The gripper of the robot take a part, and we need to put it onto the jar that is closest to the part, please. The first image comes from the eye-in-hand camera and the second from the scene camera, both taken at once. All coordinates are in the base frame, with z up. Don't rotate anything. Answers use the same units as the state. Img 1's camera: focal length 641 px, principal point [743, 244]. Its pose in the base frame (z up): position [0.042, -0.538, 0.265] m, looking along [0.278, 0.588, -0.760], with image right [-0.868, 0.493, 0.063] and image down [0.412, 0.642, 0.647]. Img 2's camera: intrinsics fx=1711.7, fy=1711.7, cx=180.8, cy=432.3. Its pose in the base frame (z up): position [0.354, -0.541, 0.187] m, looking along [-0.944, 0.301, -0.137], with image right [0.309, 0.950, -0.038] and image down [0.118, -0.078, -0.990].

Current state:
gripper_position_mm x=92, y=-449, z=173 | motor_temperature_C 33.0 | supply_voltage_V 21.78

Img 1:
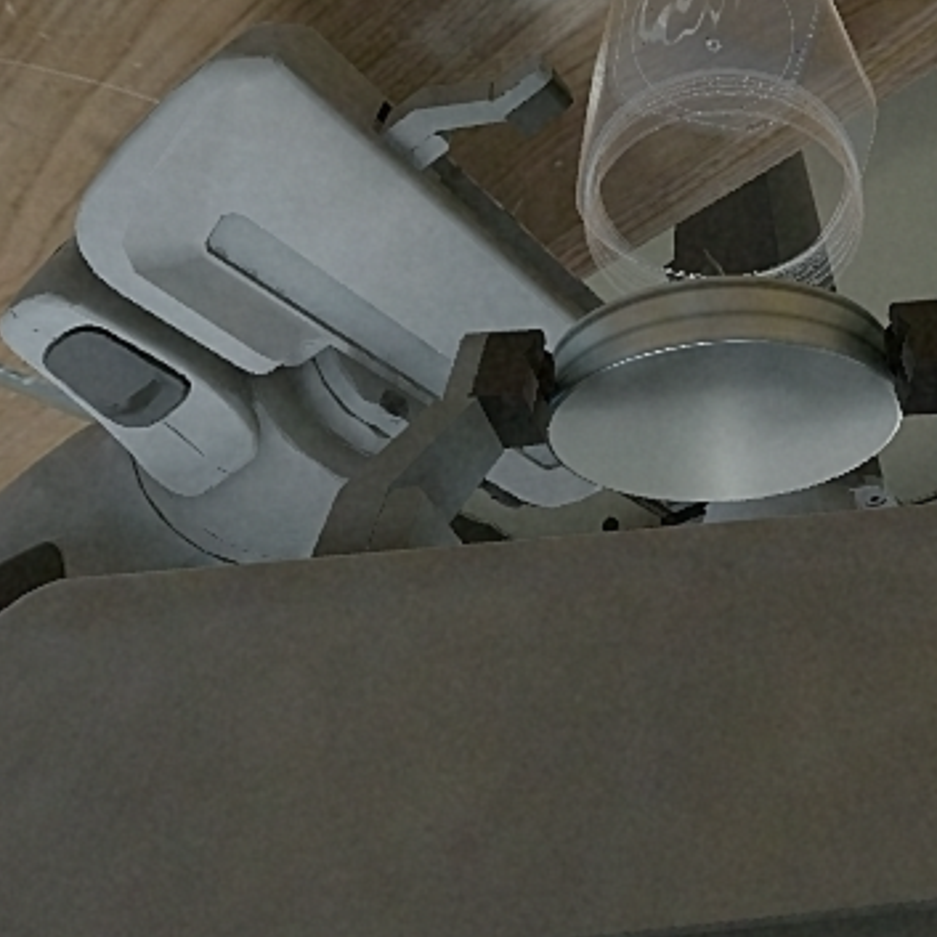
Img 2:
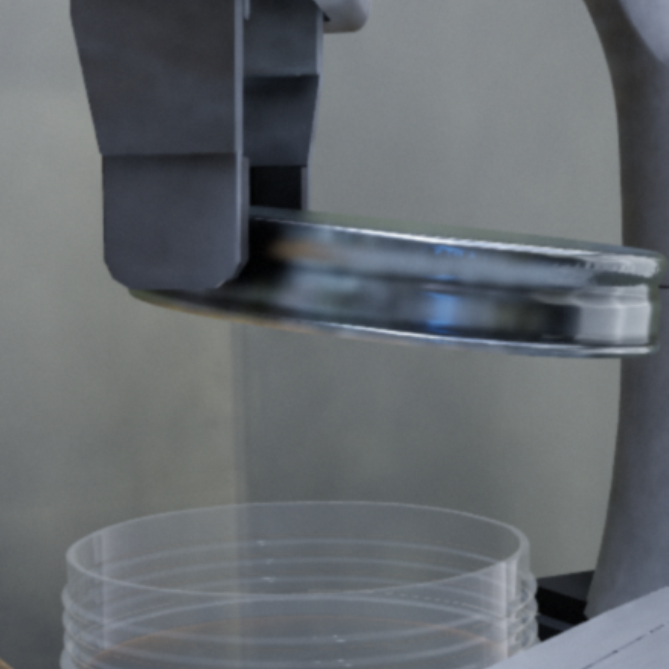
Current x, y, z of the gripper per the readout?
x=92, y=-449, z=173
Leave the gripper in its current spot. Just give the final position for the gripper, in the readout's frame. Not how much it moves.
x=92, y=-449, z=173
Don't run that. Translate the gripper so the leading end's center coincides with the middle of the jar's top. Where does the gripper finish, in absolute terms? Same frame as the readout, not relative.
x=81, y=-462, z=136
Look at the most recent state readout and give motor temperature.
33.0 C
